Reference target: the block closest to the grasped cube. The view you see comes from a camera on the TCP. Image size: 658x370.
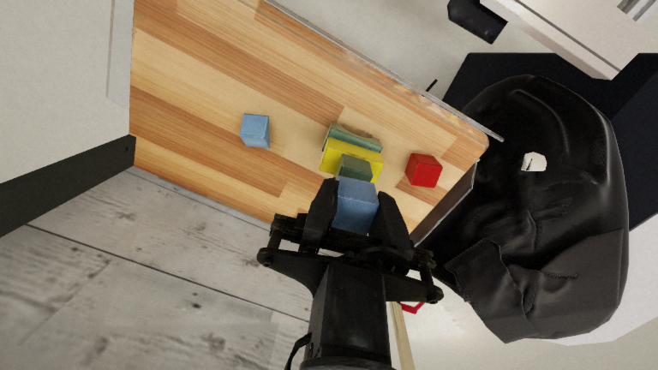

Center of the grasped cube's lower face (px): [351, 194]
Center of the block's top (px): [352, 184]
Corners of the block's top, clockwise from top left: [341, 165], [373, 175], [361, 202], [331, 193]
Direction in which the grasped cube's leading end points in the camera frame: [0.06, -0.48, 0.88]
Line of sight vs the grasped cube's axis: 31 deg
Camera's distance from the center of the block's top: 21.1 cm
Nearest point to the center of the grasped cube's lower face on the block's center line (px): [353, 198]
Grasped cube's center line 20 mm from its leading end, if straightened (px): [352, 208]
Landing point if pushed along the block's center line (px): [350, 180]
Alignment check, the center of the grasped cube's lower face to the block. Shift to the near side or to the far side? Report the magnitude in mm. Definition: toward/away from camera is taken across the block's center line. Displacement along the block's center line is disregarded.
4.2 mm to the far side
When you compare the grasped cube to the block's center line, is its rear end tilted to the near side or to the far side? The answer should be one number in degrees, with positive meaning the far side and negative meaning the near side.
-1
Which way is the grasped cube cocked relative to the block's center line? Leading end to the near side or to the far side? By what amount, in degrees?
1 deg to the far side
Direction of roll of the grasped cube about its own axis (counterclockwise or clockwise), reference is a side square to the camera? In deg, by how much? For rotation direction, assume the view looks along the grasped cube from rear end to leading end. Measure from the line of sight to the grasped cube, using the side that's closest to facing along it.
18 deg clockwise
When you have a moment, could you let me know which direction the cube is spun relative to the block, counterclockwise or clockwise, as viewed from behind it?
Counterclockwise
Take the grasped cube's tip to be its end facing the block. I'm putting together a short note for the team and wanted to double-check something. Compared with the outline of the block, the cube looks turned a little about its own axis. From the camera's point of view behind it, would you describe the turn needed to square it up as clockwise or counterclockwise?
Clockwise
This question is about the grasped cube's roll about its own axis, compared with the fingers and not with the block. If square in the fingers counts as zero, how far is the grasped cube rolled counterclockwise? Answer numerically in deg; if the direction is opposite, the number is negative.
2
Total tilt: 1 deg
